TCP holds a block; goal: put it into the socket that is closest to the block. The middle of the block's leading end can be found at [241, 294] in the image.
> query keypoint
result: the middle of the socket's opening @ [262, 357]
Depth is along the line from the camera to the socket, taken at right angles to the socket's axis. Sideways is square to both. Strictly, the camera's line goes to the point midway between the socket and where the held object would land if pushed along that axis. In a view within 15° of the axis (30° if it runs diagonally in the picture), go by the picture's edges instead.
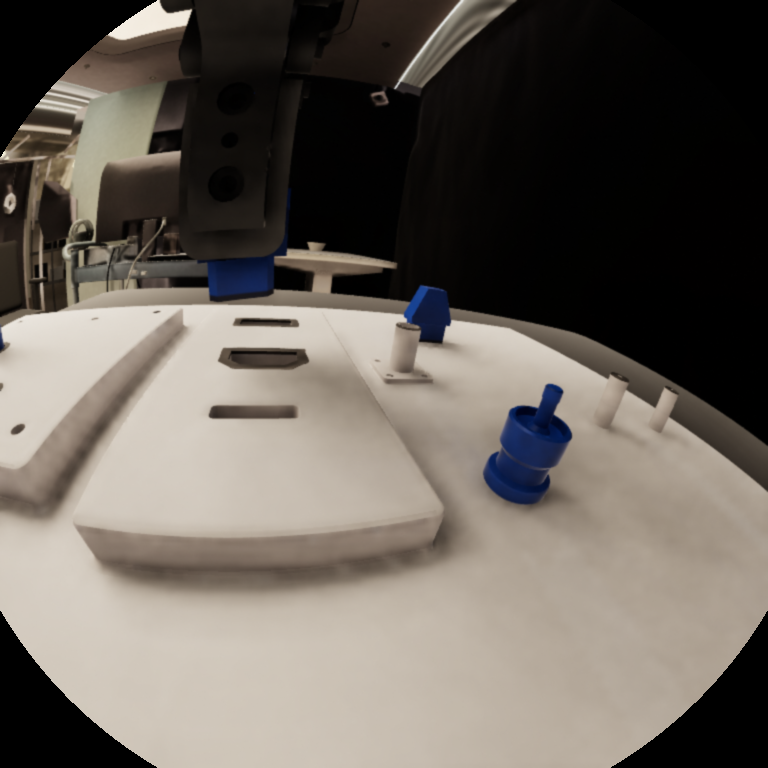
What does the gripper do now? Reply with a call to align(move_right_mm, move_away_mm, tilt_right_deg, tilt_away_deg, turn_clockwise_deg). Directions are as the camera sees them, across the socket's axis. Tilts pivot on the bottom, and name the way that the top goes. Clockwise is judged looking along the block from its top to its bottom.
align(6.0, -3.3, 5, 8, 0)
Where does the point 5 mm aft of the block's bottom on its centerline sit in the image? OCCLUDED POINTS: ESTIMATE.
[240, 275]
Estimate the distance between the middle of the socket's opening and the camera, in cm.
8.2 cm
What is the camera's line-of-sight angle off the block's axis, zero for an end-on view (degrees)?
73
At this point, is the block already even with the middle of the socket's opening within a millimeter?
No
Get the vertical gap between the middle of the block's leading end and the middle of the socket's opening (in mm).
16
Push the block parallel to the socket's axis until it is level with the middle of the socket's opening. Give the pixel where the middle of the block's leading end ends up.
[240, 353]
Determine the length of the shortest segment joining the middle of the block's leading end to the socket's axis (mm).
7
